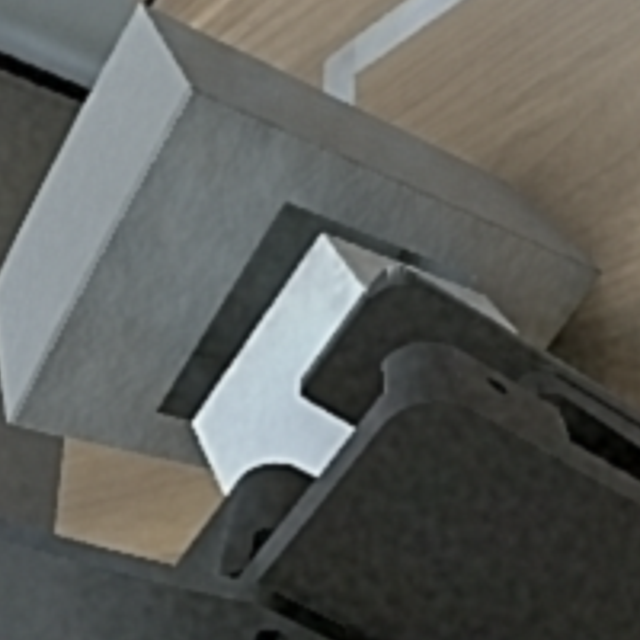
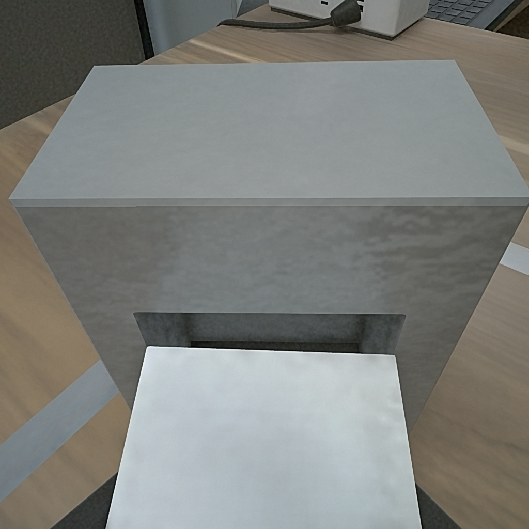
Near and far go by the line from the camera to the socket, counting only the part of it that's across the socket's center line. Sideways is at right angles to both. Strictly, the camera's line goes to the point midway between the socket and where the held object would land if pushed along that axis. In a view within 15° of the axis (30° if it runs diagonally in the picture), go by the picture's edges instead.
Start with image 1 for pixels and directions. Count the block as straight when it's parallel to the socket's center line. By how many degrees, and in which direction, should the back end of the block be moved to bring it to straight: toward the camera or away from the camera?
4°, toward the camera
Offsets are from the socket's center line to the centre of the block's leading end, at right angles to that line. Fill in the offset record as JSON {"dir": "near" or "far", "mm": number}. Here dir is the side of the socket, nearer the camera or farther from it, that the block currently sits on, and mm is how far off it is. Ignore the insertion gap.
{"dir": "far", "mm": 5}
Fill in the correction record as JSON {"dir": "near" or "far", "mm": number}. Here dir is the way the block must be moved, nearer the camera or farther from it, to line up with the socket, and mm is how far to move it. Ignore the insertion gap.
{"dir": "near", "mm": 5}
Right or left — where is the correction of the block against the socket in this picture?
Left
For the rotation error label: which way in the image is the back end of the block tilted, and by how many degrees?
Right, 2°
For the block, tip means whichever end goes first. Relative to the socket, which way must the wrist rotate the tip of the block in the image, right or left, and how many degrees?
Right, 2 degrees
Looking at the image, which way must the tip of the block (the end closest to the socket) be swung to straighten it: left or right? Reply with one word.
right
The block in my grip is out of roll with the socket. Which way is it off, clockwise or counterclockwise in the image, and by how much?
Clockwise, by 2°.
